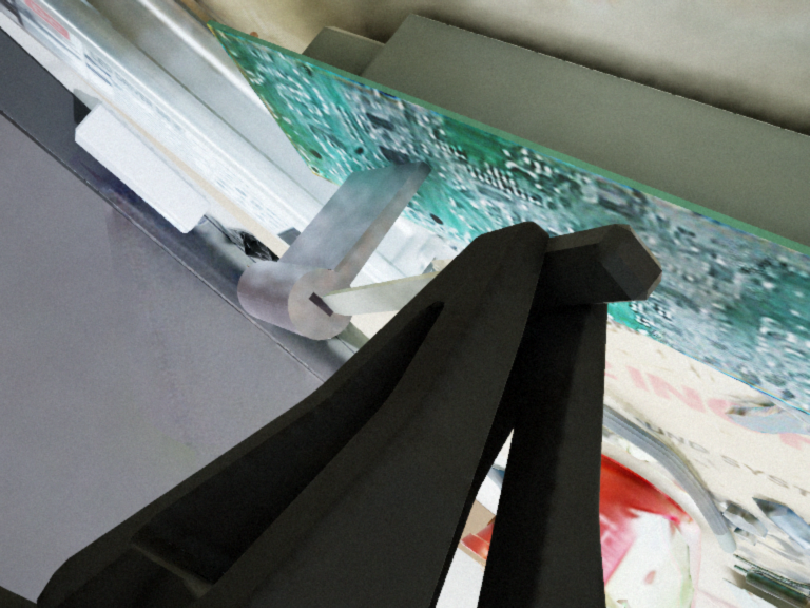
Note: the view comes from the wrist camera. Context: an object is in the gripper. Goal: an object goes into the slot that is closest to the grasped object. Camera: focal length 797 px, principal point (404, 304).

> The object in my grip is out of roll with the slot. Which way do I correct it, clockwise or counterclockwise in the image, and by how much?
Counterclockwise, by 7°.
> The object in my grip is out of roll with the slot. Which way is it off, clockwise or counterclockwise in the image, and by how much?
Clockwise, by 7°.
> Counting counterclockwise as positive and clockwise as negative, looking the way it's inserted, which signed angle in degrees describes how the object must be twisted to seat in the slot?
7°
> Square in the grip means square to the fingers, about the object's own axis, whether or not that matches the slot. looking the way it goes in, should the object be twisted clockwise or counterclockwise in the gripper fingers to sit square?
counterclockwise
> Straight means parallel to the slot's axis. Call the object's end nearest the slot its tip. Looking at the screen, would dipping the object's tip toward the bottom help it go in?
No
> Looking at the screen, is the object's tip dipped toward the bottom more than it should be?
Yes
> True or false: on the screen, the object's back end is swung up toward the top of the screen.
True
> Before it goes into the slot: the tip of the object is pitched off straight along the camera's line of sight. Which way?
Away from the lens
